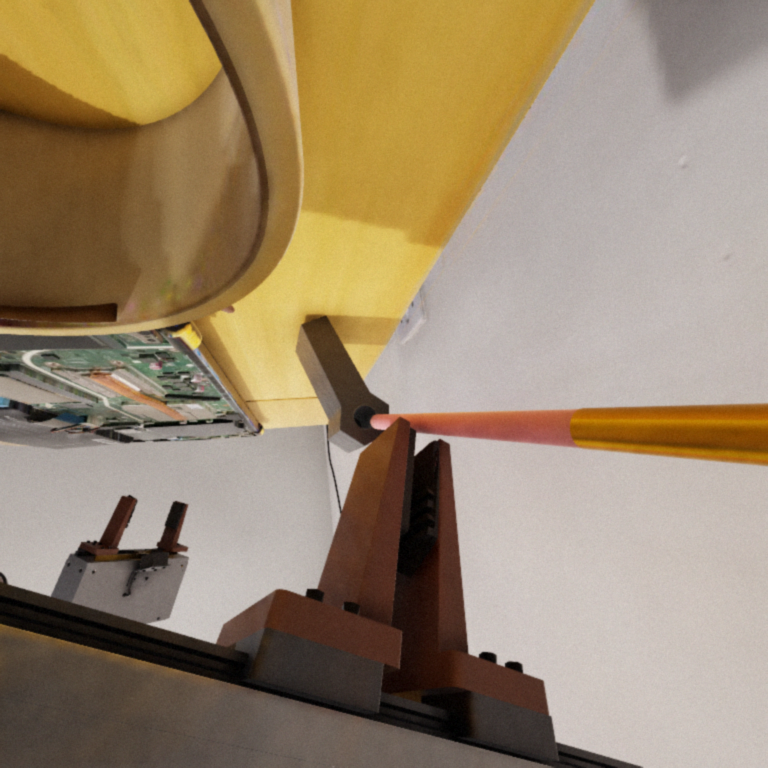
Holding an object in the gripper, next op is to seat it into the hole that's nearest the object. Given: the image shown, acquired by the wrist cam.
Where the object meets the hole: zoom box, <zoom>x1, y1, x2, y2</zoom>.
<zoom>330, 380, 430, 480</zoom>
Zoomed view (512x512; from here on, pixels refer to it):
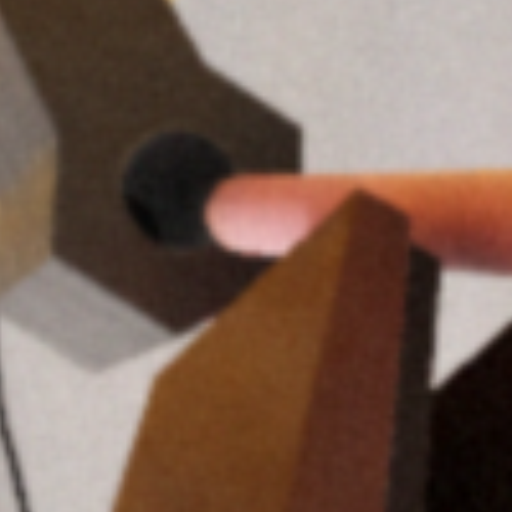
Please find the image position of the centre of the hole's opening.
(182, 189)
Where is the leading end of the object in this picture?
(232, 213)
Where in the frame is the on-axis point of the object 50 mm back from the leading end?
(487, 223)
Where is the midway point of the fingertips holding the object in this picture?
(373, 366)
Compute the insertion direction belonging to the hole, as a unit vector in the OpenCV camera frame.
[-0.30, 0.26, 0.92]
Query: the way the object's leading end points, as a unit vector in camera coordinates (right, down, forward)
[-0.36, 0.08, 0.93]
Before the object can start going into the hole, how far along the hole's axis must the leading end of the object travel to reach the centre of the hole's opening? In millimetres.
6 mm
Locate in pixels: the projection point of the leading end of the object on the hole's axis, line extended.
(197, 178)
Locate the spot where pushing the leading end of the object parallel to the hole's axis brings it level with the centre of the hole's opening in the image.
(216, 223)
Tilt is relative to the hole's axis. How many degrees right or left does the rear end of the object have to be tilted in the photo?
4° left.
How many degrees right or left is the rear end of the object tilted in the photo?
4° right.
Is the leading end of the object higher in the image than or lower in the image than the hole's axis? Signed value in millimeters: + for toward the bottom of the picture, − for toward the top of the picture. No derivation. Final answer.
3
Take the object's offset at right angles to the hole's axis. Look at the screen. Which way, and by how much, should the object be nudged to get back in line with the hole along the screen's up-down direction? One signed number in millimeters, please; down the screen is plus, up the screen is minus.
-3 mm
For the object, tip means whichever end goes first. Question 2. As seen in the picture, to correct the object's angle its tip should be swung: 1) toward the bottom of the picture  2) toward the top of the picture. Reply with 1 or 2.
1
